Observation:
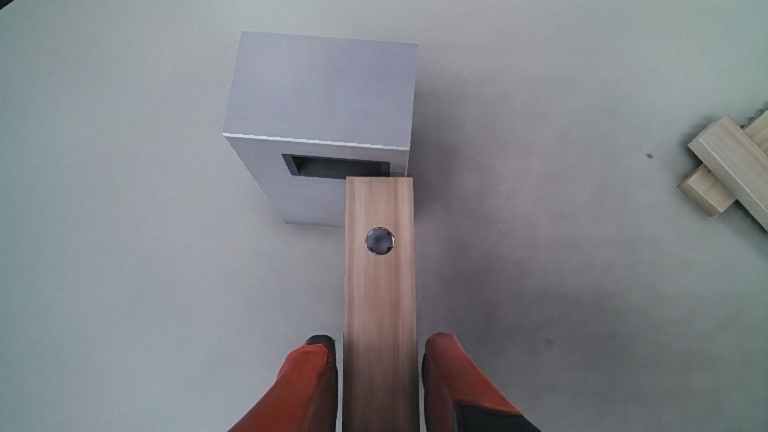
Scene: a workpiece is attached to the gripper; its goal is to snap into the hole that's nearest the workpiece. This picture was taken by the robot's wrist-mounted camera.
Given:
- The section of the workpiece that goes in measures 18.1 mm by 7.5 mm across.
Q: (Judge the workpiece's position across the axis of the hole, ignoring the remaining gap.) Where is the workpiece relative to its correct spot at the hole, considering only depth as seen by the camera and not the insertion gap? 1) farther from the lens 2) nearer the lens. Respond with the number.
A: 2
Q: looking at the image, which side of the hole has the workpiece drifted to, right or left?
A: right
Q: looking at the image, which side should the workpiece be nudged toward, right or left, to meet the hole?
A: left
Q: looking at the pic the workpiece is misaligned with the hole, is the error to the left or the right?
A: to the right
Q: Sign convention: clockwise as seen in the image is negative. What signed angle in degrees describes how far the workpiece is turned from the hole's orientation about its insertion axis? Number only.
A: -2.9
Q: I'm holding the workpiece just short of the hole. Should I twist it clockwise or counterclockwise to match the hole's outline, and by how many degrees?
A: Counterclockwise, 2.9 degrees.
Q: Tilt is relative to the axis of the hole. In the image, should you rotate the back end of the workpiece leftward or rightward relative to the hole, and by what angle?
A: Leftward, 5.2°
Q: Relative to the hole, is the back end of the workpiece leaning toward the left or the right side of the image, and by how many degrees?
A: Toward the right side, 5.2 degrees
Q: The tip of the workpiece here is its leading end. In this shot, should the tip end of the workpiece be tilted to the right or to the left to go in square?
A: It should be tilted to the right.
